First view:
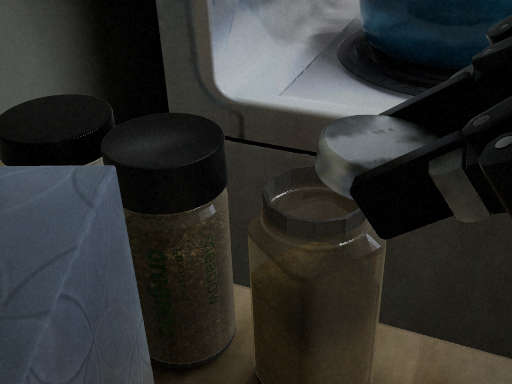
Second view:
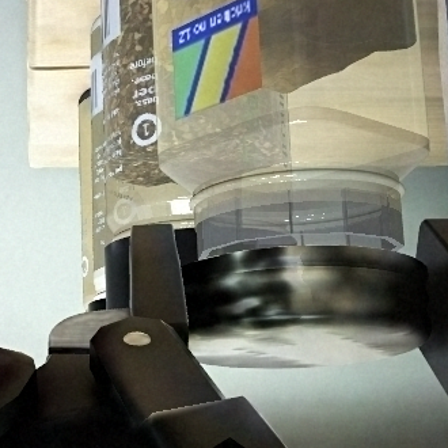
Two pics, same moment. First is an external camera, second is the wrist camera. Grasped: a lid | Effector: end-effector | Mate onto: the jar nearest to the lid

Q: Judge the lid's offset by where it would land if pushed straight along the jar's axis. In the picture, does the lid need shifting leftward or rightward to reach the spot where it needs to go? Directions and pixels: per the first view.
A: It needs shifting leftward.

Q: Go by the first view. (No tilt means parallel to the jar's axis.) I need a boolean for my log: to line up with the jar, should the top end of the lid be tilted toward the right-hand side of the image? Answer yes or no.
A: no
